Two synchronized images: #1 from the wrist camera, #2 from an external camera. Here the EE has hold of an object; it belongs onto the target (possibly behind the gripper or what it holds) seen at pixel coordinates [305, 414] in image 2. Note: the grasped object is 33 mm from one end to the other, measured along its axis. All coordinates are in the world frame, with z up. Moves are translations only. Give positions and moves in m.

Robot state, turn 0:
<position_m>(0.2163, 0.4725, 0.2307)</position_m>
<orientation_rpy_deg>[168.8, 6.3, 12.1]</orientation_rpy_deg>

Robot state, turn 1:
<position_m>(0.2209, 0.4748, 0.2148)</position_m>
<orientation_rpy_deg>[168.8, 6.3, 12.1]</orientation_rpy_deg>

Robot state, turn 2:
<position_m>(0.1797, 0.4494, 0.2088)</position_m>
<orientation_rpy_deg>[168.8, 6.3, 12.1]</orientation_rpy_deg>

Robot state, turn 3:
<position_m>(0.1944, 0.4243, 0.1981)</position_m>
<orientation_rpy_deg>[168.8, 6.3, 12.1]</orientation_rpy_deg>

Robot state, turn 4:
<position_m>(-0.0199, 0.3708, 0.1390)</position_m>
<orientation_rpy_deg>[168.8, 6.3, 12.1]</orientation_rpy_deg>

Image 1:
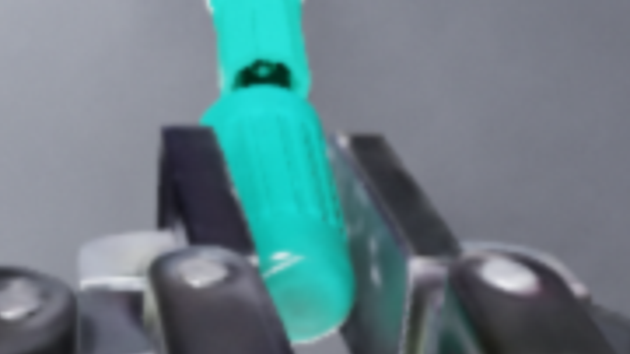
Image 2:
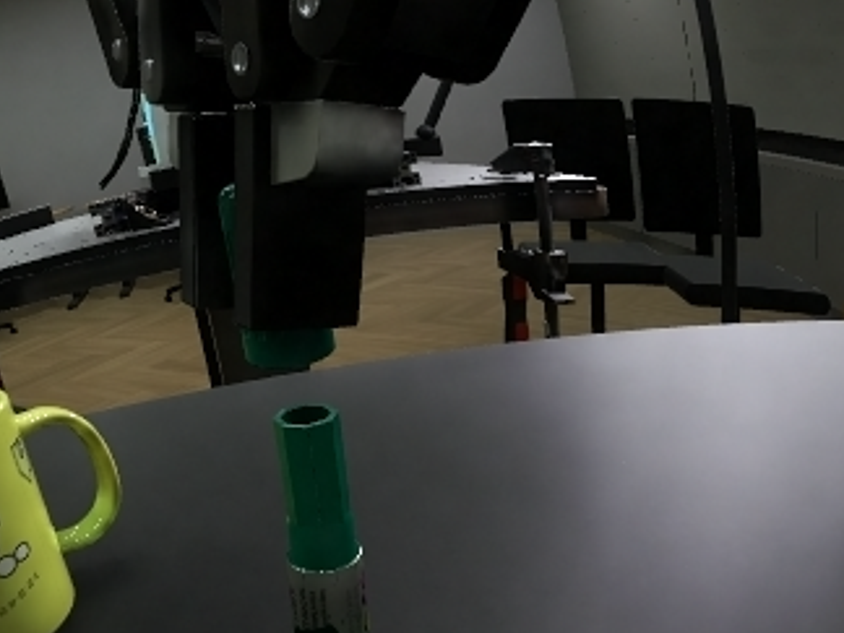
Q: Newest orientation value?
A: [168.8, 6.3, 12.1]
